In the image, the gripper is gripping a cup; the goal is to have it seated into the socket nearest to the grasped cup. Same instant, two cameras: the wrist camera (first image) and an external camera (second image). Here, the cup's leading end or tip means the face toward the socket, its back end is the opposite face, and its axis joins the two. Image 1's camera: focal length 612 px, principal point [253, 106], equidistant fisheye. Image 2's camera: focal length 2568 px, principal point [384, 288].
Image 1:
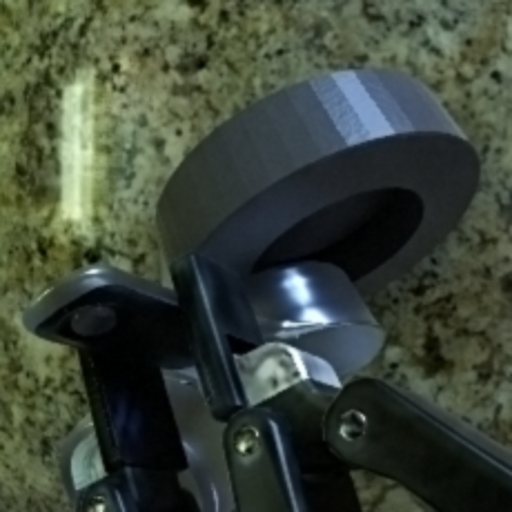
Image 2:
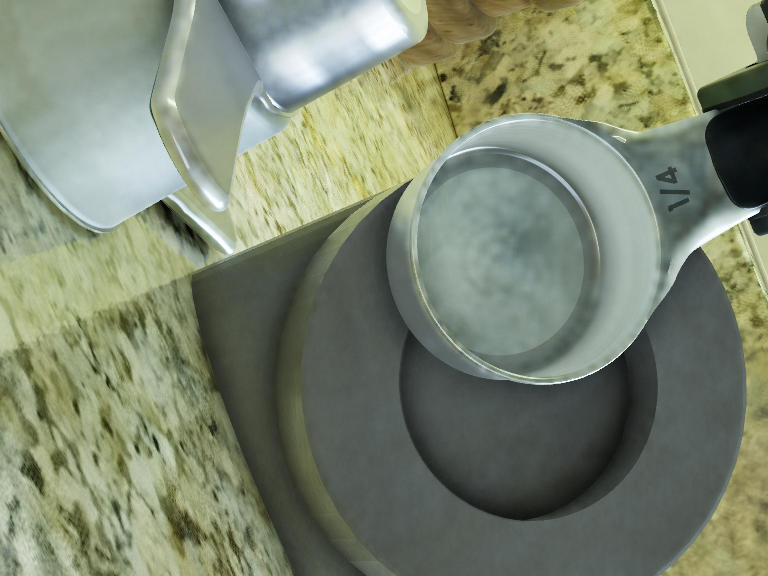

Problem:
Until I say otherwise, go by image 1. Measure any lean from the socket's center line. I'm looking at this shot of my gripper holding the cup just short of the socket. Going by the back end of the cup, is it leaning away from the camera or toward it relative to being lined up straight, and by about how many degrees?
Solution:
Toward the camera, 3°
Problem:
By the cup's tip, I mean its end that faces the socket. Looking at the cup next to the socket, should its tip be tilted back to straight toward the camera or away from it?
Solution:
Its tip should be tilted back toward the camera.
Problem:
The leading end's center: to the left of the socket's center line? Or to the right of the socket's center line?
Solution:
left
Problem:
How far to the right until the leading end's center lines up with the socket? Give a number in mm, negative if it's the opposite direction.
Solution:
28.2
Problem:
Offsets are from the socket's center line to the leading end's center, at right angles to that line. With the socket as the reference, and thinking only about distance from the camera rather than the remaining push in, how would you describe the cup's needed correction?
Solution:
Closer to the camera
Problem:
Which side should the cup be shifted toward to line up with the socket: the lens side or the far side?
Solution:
the lens side
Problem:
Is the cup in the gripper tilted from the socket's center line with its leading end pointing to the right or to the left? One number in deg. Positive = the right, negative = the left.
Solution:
0
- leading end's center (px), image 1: [270, 306]
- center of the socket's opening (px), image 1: [339, 250]
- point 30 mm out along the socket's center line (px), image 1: [380, 329]
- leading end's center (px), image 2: [495, 261]
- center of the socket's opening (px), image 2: [530, 383]
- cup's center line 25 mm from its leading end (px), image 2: [538, 248]
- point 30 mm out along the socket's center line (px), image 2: [576, 375]
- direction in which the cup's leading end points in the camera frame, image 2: [-0.33, 0.11, 0.94]
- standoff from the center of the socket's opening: 4.8 mm
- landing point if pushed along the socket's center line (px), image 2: [489, 263]
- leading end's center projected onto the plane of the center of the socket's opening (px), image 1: [264, 294]
